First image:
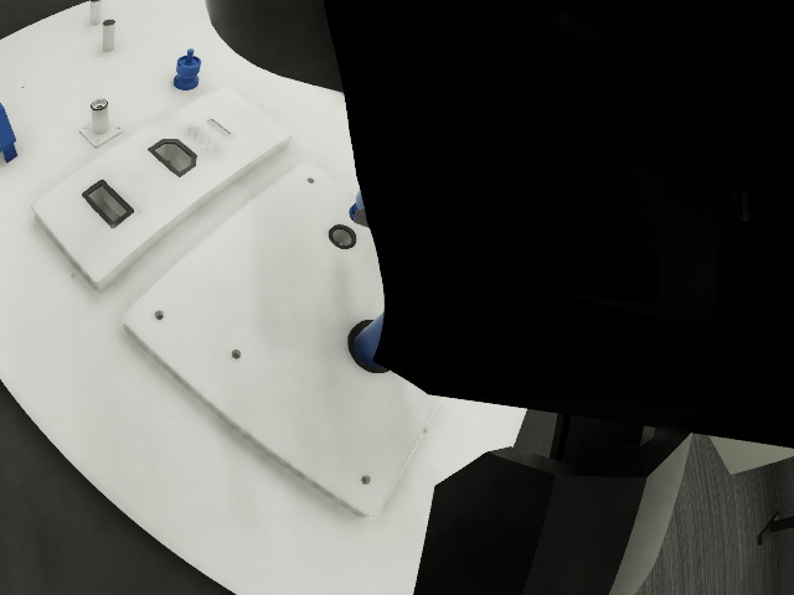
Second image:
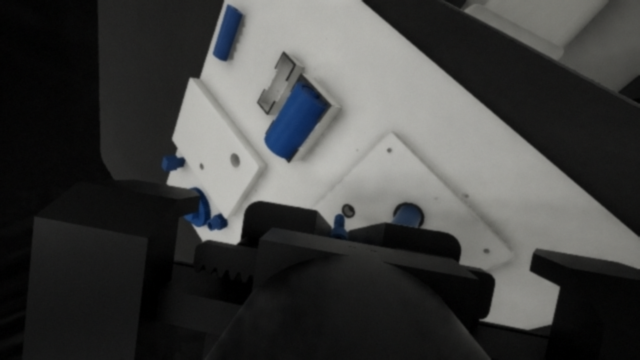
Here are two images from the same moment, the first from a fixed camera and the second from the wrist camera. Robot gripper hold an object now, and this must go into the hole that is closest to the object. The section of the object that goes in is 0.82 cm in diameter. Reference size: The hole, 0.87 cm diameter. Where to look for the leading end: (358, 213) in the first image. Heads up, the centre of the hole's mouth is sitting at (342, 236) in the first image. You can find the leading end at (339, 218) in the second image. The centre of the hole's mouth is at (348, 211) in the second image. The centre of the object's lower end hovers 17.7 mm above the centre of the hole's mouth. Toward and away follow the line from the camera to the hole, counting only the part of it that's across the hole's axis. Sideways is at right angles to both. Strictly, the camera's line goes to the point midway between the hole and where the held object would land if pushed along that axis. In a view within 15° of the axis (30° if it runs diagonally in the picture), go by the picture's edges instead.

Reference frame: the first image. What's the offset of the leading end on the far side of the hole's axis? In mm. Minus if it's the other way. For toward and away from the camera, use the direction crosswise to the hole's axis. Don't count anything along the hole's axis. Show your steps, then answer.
The first image: leading end at (358, 213), hole at (342, 236)
The second image: leading end at (339, 218), hole at (348, 211)
Let g be the gap along the axis, d the offset away from the first image's camera, and s the offset to the right in the first image
s ≈ 0.5 mm
In the first image it looks 10.9 mm out along the axis: 0.64 g + 0.77 d = 10.9
In the second image it looks 0.4 mm across the axis (down is positive): -0.98 d - 0.21 s = 0.4
Solving: g = 17.7 mm, d = -0.5 mm
Answer: -0.5

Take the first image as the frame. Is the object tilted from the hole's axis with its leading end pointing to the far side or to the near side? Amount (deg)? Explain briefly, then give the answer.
If it were straight, the object would be seen about 44° from end-on
It's seen about 19° from end-on
Its back end leans 44 - 19 = 25° to the near side, so its leading end points to the far side
Answer: far side, 25°

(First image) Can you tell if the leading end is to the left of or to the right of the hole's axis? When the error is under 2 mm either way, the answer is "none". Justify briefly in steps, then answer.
Leading end at (358, 213), hole at (342, 236)
Gap along the axis ≈ 17.7 mm
Pushed straight in, it lands at (343, 238)
Its miss has a component of 1.1 px right
Scale that way ≈ 2.34 px/mm
Offset = 1.1 / 2.34 = 0.5 mm
Answer: none
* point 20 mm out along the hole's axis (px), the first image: (360, 208)
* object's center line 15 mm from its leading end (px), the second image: (339, 229)
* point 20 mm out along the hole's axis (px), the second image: (337, 219)
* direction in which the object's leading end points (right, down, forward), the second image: [0.12, -0.38, 0.92]
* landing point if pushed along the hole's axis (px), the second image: (348, 211)

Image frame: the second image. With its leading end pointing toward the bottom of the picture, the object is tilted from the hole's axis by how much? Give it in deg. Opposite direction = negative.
-24

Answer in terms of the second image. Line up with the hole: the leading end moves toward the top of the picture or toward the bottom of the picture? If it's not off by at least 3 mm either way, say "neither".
neither
